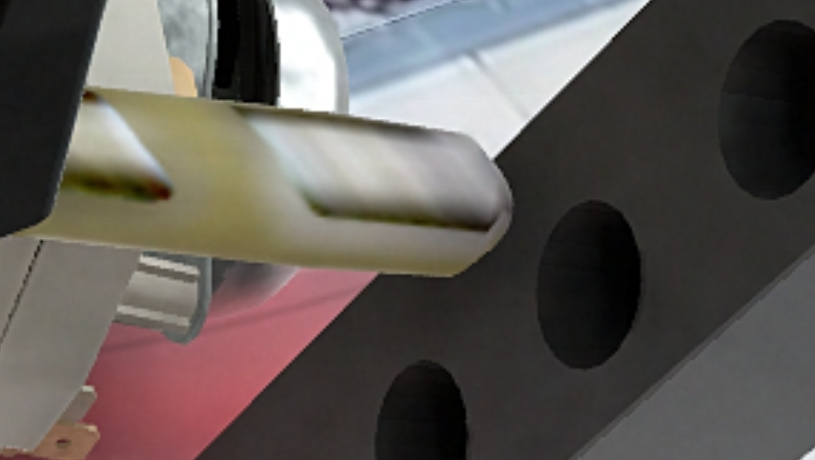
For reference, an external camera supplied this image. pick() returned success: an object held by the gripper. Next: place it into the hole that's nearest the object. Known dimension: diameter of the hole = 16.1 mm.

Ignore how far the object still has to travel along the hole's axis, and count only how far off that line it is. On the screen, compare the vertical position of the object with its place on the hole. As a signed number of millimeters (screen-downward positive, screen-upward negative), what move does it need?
+6.2 mm
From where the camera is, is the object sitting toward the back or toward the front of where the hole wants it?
back
